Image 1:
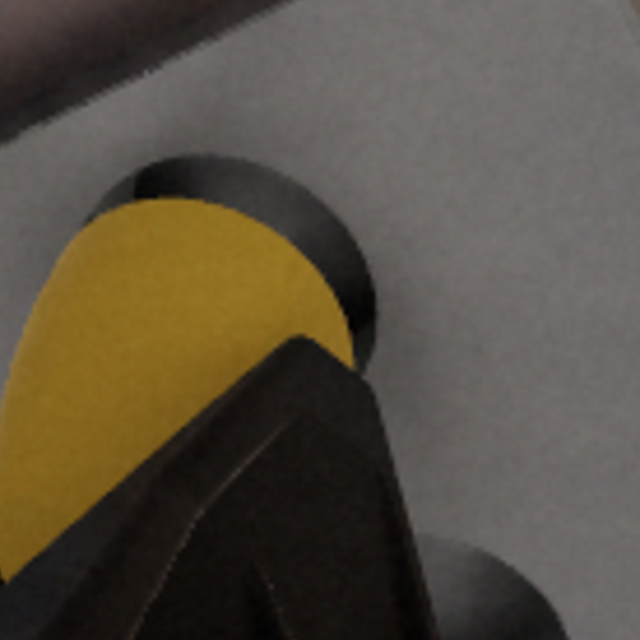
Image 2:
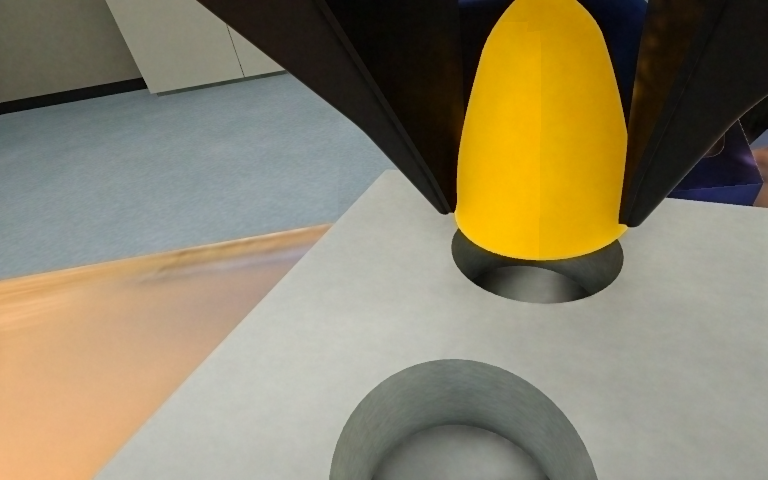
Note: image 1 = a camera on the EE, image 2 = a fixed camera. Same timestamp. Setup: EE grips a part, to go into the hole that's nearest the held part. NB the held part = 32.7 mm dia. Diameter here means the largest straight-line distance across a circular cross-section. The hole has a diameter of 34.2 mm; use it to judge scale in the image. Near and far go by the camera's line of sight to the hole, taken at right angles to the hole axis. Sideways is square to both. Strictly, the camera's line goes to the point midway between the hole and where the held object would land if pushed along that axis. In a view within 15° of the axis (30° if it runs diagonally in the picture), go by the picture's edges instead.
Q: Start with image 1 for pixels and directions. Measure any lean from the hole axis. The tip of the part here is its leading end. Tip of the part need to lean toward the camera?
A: No
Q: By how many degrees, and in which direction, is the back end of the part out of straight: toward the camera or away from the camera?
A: 4°, away from the camera
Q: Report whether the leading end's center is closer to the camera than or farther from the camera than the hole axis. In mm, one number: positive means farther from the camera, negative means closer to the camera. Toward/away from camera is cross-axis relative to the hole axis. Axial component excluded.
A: 0
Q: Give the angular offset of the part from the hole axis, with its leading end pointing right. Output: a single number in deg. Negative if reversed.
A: +1
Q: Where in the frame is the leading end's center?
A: x=198, y=340
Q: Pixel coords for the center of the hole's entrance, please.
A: x=220, y=303
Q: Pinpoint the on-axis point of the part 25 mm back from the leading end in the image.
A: x=105, y=486
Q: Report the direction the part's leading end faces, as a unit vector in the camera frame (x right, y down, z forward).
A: [0.29, -0.45, 0.84]
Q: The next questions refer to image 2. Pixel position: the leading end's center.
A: x=537, y=208
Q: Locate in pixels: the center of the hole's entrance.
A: x=532, y=245
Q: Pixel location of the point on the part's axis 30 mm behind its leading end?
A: x=539, y=50
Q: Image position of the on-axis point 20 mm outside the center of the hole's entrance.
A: x=540, y=160
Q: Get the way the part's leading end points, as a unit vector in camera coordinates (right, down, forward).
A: [0.21, 0.79, 0.58]
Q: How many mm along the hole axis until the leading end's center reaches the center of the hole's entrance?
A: 9 mm
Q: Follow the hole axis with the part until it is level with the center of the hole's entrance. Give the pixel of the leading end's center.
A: x=534, y=244
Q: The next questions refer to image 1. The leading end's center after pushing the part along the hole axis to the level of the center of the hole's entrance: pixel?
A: x=222, y=300
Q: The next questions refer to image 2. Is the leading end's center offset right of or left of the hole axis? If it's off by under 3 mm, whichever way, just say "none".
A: none
